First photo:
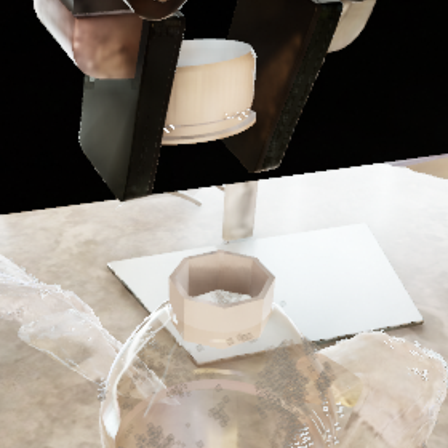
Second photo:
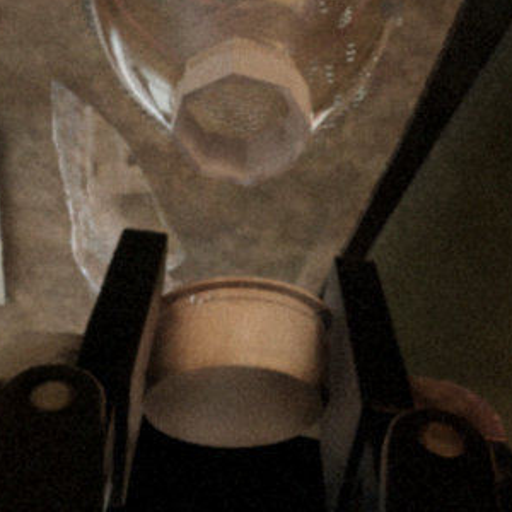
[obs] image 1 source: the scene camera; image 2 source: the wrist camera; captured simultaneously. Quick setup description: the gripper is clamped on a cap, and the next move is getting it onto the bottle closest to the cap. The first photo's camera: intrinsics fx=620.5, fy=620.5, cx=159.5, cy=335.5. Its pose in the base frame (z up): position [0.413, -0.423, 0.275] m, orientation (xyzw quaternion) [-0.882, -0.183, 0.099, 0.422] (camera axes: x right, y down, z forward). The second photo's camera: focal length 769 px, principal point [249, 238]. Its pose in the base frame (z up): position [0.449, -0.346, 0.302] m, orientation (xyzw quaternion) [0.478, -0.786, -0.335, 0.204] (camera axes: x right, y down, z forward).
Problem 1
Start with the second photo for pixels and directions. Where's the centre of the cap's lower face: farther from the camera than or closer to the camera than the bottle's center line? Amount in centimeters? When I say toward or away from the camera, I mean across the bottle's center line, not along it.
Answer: 1.37 cm farther
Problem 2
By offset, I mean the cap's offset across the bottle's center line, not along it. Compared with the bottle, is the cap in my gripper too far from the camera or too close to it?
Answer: It's too far from the camera.
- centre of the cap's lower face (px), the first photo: [185, 123]
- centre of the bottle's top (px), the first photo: [222, 276]
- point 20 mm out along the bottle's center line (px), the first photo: [226, 198]
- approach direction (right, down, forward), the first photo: [0.02, 0.78, 0.62]
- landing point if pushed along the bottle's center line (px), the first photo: [184, 253]
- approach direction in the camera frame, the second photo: [0.00, -0.72, 0.69]
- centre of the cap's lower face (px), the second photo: [238, 330]
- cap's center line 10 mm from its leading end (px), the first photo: [182, 73]
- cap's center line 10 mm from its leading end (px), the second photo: [238, 386]
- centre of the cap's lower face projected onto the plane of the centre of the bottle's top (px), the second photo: [240, 190]
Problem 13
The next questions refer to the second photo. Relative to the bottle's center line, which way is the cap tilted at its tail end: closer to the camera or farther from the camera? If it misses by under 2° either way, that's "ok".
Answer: farther
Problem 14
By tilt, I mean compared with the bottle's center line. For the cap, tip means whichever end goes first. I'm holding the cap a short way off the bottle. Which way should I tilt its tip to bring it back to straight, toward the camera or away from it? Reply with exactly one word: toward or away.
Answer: away
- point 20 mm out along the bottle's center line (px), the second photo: [239, 213]
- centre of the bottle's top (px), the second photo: [240, 133]
